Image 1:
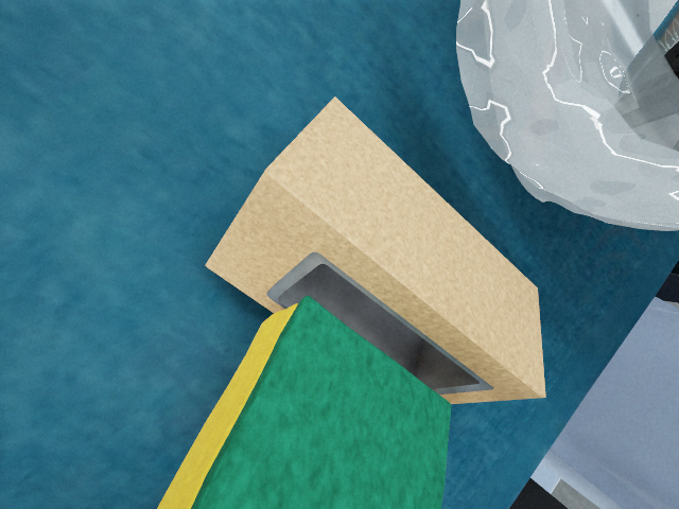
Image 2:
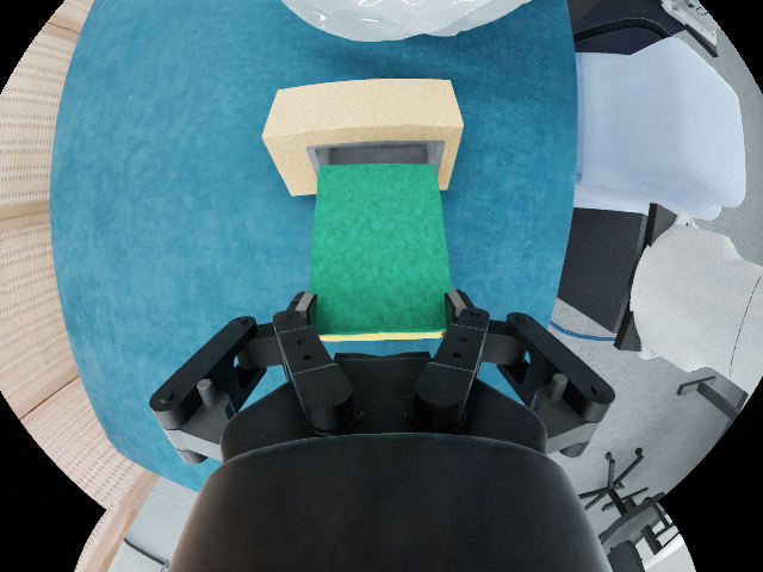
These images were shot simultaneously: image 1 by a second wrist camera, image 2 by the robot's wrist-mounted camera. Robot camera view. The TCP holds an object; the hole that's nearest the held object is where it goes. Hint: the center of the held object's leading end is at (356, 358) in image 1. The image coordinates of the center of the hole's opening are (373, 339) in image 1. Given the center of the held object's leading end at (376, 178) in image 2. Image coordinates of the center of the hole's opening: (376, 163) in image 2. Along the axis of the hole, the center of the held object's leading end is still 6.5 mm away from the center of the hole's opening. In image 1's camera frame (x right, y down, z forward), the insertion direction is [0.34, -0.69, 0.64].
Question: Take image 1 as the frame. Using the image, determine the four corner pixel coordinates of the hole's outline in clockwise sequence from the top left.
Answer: (274, 298), (323, 261), (481, 383), (408, 392)

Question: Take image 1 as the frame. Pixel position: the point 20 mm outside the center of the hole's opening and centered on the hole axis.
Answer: (357, 391)

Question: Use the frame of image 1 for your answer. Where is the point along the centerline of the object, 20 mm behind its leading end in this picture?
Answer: (338, 411)

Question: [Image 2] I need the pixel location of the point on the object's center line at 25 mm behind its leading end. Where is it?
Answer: (377, 211)

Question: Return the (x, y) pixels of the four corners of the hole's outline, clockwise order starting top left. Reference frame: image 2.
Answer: (313, 147), (437, 143), (430, 180), (325, 184)

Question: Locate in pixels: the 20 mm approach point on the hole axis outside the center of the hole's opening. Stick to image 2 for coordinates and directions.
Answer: (376, 188)

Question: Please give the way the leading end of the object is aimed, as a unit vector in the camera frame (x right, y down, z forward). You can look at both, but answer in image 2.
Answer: [-0.02, -0.95, 0.31]

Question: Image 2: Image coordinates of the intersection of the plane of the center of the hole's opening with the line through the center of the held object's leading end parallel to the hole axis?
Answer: (376, 171)

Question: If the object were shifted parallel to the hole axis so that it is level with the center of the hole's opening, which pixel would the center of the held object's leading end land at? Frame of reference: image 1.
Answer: (361, 343)

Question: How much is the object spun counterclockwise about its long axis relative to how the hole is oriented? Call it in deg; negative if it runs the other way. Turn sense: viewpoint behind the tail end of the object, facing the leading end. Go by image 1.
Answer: -2.9

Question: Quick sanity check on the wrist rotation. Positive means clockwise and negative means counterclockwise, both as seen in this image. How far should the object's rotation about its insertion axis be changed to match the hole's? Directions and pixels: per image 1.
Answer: -2.9°

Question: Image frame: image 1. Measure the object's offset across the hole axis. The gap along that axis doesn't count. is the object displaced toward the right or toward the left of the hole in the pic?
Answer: toward the left

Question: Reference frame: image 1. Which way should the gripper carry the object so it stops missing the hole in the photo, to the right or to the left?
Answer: It should carry it to the right.

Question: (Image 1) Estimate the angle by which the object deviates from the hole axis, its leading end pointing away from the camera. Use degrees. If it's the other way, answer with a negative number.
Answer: 0.1

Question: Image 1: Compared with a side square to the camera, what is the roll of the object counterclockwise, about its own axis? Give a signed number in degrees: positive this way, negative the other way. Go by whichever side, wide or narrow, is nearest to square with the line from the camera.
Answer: -33.1

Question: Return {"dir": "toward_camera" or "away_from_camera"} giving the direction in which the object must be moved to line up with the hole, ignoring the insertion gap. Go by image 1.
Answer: {"dir": "toward_camera"}

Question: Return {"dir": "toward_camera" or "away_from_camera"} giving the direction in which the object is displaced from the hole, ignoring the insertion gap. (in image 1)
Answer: {"dir": "away_from_camera"}

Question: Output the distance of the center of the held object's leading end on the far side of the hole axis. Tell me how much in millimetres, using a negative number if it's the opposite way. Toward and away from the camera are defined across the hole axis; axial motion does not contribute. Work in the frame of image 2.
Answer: 7

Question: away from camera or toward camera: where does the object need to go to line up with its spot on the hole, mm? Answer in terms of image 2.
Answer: toward camera, 7 mm
